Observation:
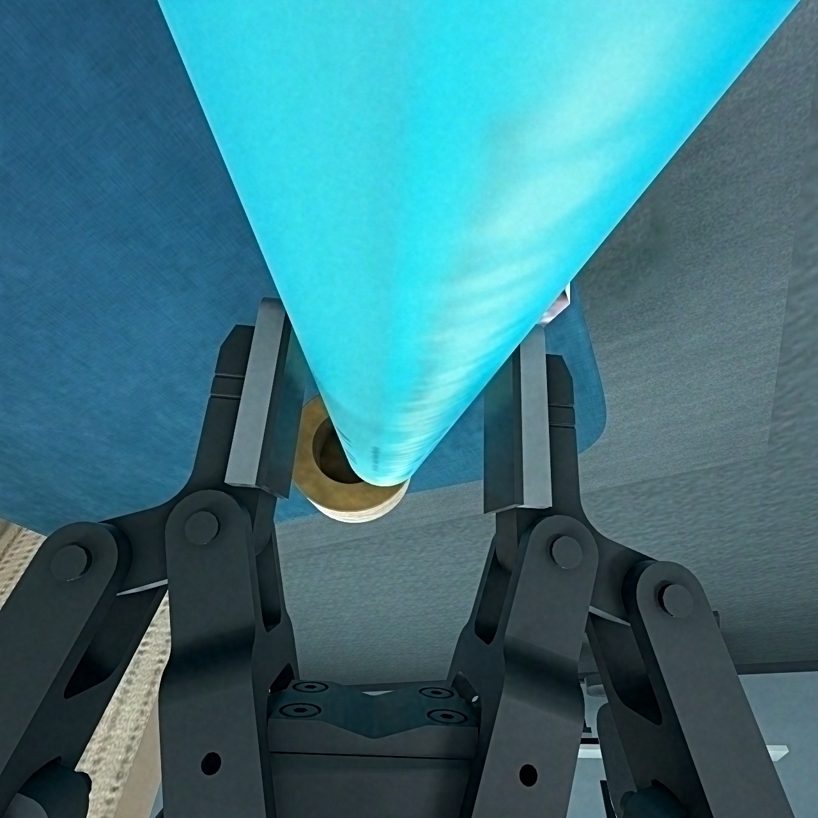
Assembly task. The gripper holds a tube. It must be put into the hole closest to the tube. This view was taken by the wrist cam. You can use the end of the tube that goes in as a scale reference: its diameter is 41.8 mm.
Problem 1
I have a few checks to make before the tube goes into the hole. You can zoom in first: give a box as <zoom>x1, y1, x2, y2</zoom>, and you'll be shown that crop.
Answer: <zoom>190, 250, 510, 570</zoom>
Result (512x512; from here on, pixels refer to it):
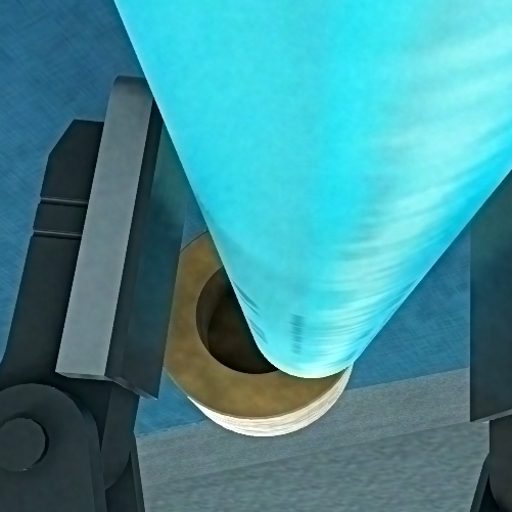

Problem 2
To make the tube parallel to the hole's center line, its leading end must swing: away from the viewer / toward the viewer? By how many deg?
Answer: toward, 6°

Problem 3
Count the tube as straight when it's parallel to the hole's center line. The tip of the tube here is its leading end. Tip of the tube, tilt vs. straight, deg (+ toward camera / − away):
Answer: -6°

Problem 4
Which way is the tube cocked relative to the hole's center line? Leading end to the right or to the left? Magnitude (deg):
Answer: left, 1°

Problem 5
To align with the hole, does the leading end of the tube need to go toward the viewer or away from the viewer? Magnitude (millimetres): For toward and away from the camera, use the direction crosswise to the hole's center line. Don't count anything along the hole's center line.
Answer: away, 7.7 mm

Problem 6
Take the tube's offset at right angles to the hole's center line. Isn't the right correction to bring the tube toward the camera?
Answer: No

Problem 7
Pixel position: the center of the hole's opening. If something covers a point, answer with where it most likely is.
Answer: [258, 312]

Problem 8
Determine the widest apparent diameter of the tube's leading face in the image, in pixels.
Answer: 121 px

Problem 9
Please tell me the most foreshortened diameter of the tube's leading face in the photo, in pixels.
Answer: 119 px

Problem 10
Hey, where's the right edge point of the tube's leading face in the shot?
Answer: [371, 309]

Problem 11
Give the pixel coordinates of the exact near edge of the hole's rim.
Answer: [265, 373]

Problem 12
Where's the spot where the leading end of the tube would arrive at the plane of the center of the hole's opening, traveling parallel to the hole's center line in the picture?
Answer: [311, 325]

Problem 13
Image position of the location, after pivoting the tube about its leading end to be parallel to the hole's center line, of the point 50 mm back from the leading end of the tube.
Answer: [312, 268]
